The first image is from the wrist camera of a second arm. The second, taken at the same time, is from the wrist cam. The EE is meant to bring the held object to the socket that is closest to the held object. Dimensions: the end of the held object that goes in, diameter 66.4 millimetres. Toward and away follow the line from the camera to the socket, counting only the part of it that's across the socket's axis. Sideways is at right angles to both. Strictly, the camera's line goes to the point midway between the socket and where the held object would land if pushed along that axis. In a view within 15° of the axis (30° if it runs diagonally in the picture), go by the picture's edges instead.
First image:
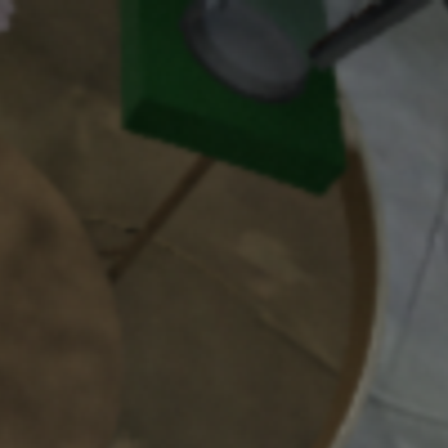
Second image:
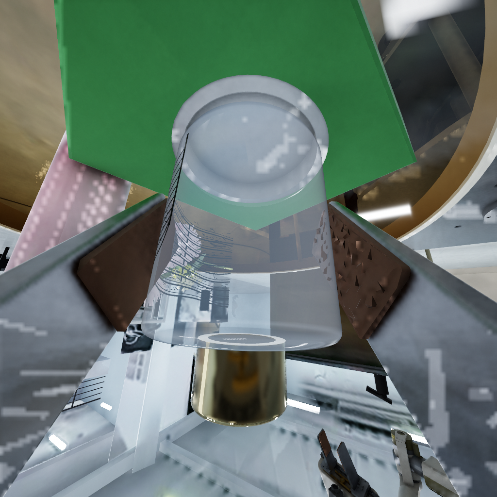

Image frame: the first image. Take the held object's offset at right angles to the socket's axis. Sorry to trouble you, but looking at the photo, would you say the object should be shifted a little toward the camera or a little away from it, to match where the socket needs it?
toward
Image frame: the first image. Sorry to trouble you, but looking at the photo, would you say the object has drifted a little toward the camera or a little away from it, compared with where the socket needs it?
away
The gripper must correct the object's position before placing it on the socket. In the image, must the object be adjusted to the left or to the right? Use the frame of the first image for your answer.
To the left
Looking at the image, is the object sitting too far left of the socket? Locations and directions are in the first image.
No
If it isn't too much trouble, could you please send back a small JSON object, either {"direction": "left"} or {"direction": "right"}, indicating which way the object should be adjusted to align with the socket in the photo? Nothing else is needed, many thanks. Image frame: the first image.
{"direction": "left"}
